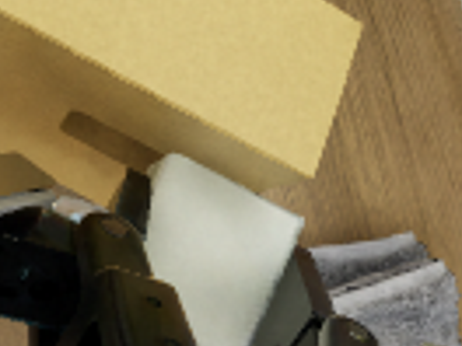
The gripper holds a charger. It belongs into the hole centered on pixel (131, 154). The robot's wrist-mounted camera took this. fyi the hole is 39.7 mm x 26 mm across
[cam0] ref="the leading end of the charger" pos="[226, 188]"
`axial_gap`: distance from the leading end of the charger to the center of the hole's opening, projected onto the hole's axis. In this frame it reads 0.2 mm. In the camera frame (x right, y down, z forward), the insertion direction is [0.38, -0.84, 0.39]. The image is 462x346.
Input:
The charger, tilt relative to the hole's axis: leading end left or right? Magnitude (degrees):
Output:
1 degree right

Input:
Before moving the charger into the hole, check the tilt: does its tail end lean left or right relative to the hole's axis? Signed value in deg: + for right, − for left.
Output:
-1

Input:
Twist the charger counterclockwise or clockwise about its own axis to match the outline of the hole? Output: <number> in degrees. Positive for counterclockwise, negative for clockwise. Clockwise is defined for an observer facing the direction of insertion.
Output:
0

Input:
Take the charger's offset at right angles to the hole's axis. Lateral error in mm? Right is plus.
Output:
25.1 mm

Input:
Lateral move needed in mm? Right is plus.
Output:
-25.1 mm

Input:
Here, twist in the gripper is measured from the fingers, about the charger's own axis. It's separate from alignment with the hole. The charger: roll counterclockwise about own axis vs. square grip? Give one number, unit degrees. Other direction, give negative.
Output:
-7

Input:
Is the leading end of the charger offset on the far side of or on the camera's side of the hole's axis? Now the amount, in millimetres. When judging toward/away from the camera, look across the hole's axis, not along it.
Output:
Can't tell exactly from this view: somewhere between 11.0 mm to the camera's side and 3.0 mm to the far side. I'd look again from closer, or from another side.
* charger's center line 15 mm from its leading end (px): [203, 243]
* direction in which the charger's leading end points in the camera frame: [0.39, -0.84, 0.37]
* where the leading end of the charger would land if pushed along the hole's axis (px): [226, 187]
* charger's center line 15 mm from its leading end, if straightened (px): [203, 243]
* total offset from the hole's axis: 25.7 mm
